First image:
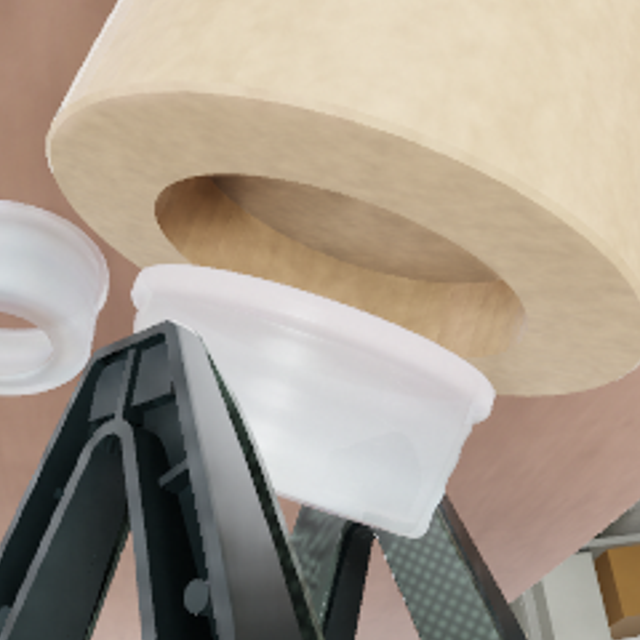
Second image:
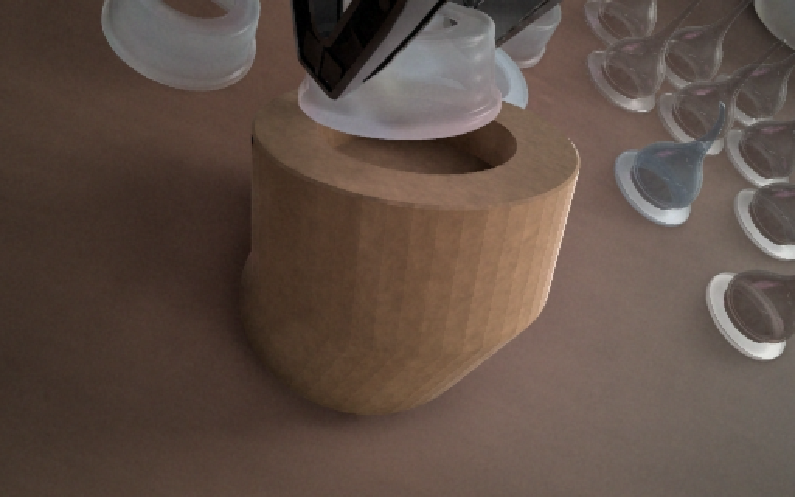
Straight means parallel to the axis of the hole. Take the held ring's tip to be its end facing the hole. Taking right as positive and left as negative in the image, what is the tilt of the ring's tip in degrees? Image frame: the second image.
4.1°

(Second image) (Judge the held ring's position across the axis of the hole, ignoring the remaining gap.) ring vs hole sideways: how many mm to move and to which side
5 mm, right
